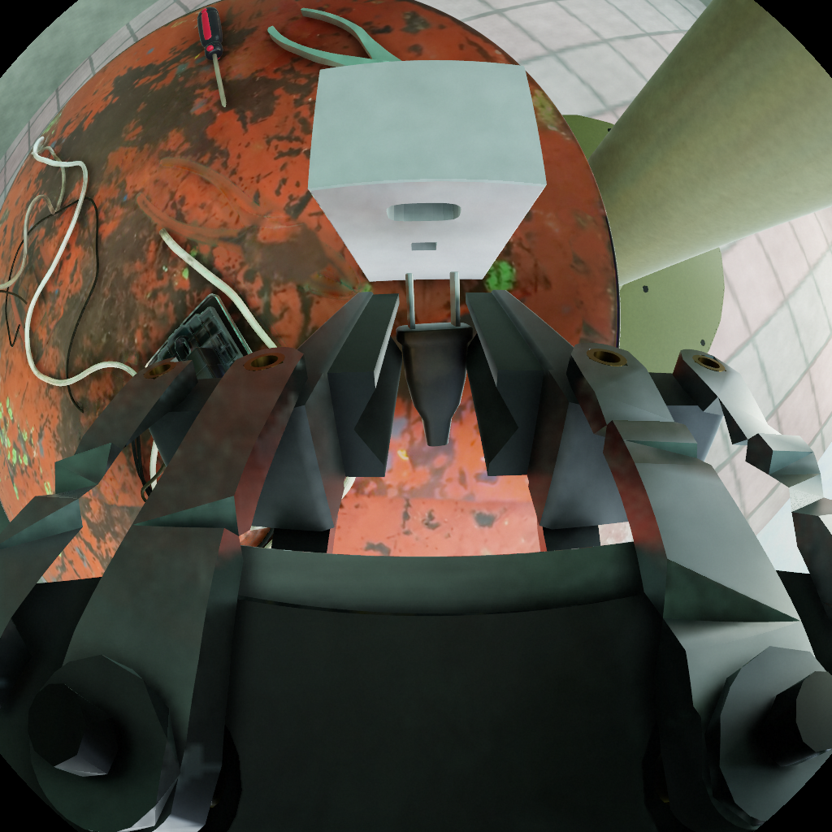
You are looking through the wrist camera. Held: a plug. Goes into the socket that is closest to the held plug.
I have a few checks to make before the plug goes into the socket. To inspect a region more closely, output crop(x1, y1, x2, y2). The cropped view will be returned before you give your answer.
crop(270, 130, 640, 500)
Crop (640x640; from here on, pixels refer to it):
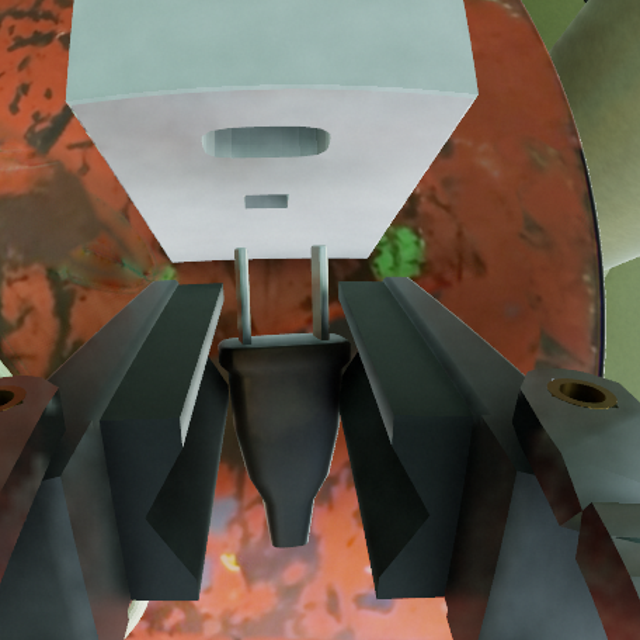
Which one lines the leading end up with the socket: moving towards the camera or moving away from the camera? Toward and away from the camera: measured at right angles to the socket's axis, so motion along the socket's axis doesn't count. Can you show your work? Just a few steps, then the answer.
Leading end at (280, 245), socket at (266, 142)
Gap along the axis ≈ 21.0 mm
Pushed straight in, it lands at (276, 132)
Its miss has a component of 9.8 px towards the camera
Scale that way ≈ 2.25 px/mm
Offset = 9.8 / 2.25 = 4.4 mm
So: Away
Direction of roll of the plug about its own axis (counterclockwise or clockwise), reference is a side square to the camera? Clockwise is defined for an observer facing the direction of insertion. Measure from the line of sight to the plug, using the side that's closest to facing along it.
Clockwise
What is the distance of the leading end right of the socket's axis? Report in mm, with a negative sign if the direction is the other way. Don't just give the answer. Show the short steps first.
Leading end at (280, 245), socket at (266, 142)
Gap along the axis ≈ 21.0 mm
Pushed straight in, it lands at (276, 132)
Its miss has a component of 10.4 px right
Scale that way ≈ 5.72 px/mm
Offset = 10.4 / 5.72 = 1.8 mm
So: 1.8
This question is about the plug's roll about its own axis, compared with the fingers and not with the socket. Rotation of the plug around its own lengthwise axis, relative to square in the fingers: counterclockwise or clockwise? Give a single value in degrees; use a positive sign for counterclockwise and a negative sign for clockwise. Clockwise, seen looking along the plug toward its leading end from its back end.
-10
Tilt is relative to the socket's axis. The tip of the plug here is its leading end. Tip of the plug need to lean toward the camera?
No
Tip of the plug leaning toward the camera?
Yes
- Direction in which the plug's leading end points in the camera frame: [-0.04, -0.92, -0.38]
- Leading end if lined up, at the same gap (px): (269, 252)
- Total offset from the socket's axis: 4.7 mm
